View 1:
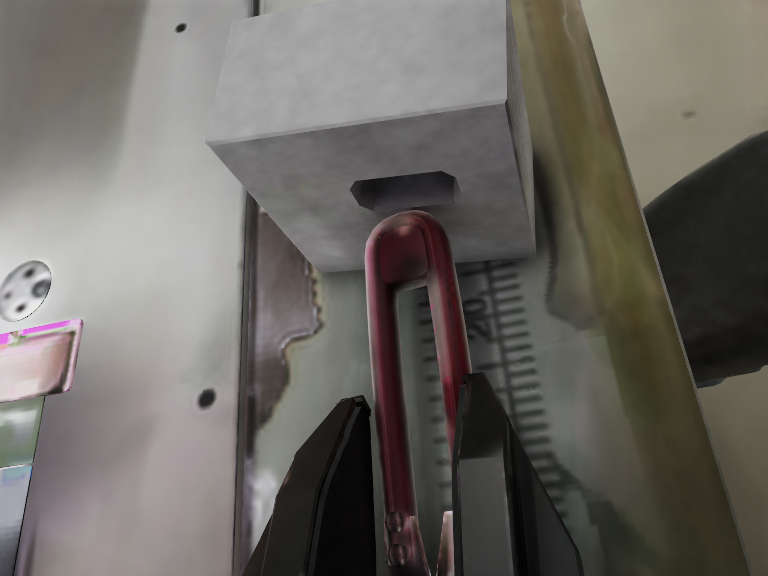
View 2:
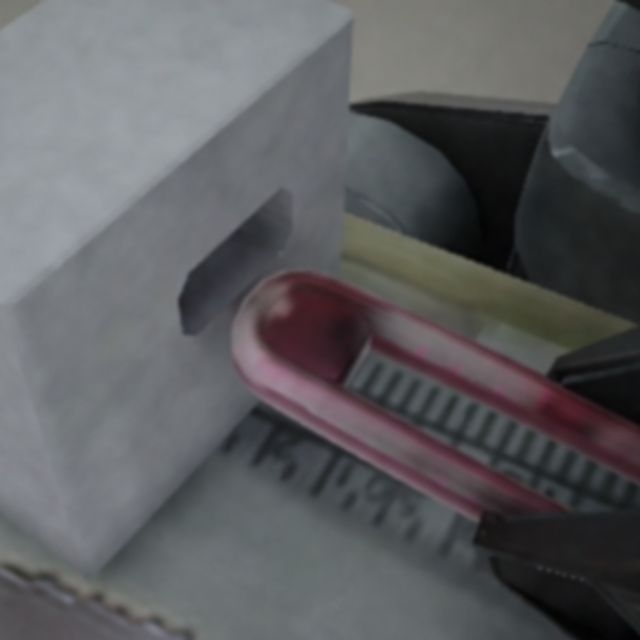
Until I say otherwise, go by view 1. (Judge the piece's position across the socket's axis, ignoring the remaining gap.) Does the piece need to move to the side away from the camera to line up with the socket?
No
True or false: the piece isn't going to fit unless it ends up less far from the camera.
True
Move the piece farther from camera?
No
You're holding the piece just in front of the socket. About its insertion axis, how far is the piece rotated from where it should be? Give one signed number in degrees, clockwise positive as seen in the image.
-7°
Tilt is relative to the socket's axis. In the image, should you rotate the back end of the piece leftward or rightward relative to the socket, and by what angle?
Leftward, 9°
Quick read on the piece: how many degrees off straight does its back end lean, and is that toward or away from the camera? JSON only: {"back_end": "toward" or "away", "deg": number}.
{"back_end": "away", "deg": 3}
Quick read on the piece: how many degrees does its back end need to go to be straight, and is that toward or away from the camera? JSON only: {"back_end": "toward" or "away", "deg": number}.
{"back_end": "toward", "deg": 3}
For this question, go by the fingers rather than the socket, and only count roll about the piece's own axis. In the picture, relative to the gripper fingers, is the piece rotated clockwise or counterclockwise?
It's rotated counterclockwise.
